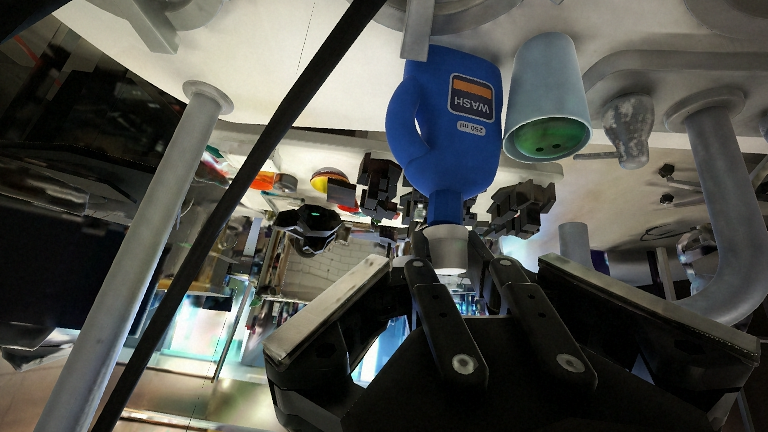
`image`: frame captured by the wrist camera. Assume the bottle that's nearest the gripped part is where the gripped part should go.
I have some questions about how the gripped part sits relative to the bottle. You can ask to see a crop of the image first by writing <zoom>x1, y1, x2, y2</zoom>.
<zoom>390, 190, 490, 290</zoom>
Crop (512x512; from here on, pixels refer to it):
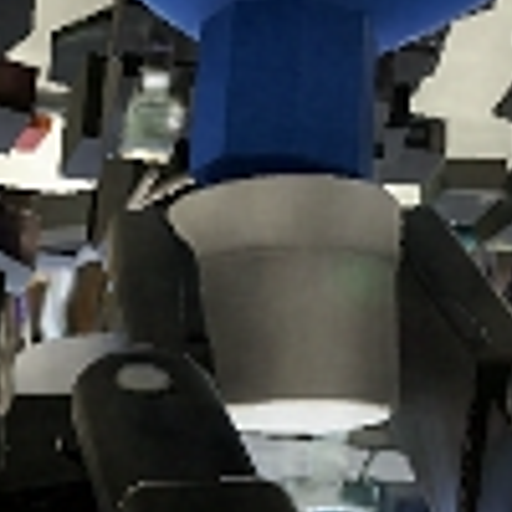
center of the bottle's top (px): (279, 183)
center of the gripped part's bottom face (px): (280, 210)
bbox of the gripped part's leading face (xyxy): [165, 173, 399, 242]
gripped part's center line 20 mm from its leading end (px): (292, 390)
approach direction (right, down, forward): [0.13, -0.93, 0.34]
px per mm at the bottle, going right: 9.1
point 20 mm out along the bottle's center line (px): (268, 358)
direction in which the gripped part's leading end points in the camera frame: [0.01, -0.94, 0.35]
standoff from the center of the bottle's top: 0.003 m
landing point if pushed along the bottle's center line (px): (282, 182)
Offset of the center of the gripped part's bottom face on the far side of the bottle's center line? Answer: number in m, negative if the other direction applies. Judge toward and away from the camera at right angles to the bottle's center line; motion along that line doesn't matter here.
-0.001
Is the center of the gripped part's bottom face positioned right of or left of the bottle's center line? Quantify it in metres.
0.000 m
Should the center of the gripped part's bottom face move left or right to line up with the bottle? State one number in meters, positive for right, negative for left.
0.000
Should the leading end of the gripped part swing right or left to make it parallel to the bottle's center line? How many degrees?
right, 6.9 degrees
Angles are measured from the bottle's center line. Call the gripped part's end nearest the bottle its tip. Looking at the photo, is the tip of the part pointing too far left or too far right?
It's pointing too far left.
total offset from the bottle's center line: 0.001 m
